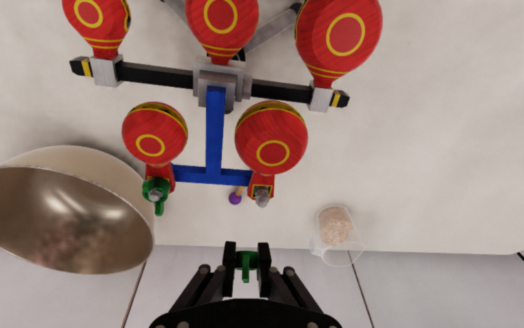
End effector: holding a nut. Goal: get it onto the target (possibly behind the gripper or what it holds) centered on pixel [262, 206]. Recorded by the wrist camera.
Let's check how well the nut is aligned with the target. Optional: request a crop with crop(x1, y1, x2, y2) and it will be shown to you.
crop(190, 180, 320, 310)
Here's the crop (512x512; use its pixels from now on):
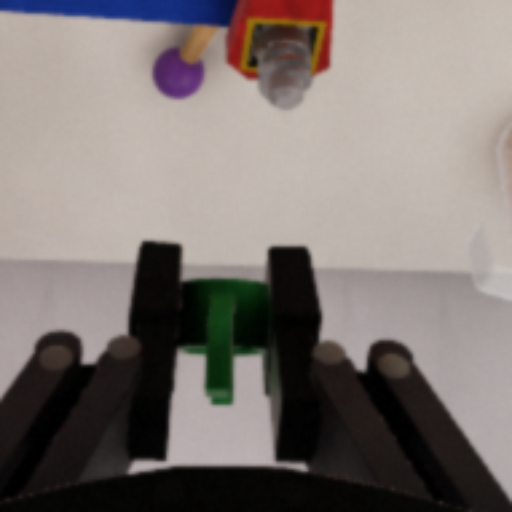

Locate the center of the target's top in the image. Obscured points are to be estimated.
[286, 103]

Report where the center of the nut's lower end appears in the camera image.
[224, 284]

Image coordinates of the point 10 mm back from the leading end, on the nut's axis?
[221, 345]

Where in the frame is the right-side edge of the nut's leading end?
[274, 285]

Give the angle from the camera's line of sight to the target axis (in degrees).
48.3

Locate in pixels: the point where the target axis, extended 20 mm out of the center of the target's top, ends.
[289, 187]

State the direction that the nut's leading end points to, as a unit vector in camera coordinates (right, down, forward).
[0.01, -0.89, 0.46]

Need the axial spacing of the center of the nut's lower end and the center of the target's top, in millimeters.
31.5

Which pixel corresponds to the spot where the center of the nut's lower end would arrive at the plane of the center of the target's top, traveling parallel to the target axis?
[227, 145]

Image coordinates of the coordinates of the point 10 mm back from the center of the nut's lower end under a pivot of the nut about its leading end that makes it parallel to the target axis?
[223, 337]

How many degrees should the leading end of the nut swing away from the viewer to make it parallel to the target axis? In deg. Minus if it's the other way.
+23.8

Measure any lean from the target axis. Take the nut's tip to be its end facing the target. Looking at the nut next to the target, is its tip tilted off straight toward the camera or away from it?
Its tip is tilted off toward the camera.

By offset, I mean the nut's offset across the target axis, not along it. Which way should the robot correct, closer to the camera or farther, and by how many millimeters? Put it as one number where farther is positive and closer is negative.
-12.5 mm

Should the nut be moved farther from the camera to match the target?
No

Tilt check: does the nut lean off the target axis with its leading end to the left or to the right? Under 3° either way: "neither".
neither

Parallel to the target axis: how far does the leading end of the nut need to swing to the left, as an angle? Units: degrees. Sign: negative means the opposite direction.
+1.8

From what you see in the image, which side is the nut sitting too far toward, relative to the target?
The left
